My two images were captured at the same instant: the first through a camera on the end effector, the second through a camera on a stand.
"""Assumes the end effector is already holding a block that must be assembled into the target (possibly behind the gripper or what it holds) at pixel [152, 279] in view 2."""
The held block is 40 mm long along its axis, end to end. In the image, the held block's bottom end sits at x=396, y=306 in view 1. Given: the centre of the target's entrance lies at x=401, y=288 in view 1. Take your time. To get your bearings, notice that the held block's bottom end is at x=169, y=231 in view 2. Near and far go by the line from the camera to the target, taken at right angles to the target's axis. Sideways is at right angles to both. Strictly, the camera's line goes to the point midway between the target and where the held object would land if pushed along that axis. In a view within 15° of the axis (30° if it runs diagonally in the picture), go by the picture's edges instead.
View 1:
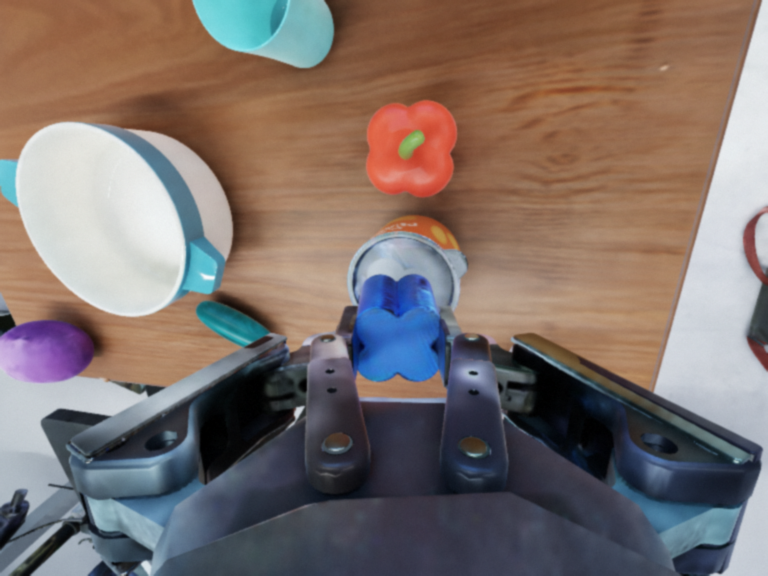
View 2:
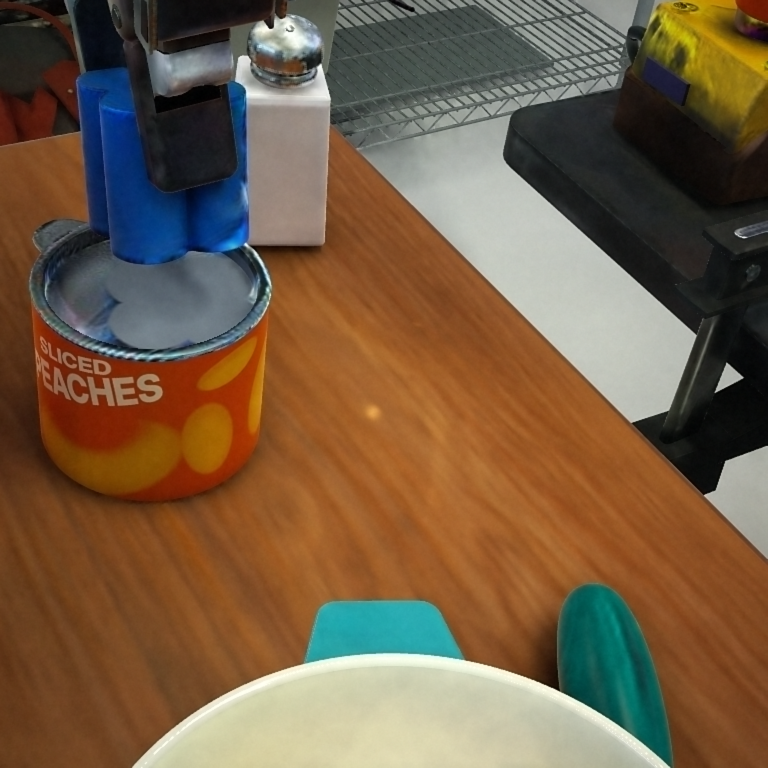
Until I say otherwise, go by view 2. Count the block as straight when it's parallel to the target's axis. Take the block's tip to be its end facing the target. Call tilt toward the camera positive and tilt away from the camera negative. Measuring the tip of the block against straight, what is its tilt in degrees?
+11.2°
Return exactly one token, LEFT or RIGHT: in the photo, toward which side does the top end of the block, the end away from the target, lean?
LEFT
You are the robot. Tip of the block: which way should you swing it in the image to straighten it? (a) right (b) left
b
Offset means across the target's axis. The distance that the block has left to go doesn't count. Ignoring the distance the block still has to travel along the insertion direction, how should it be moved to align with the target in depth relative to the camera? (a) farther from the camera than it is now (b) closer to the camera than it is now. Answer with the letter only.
b
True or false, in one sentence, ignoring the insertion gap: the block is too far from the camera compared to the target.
True, it is too far from the camera.
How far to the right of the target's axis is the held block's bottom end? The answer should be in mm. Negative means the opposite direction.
4.3
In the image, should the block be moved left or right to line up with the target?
Left
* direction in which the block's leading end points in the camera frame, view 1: [0.02, -0.38, 0.92]
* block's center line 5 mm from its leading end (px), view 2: x=168, y=213
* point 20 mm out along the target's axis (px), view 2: x=152, y=218
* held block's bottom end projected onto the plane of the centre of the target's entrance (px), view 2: x=168, y=276
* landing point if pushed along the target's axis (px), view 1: x=401, y=295
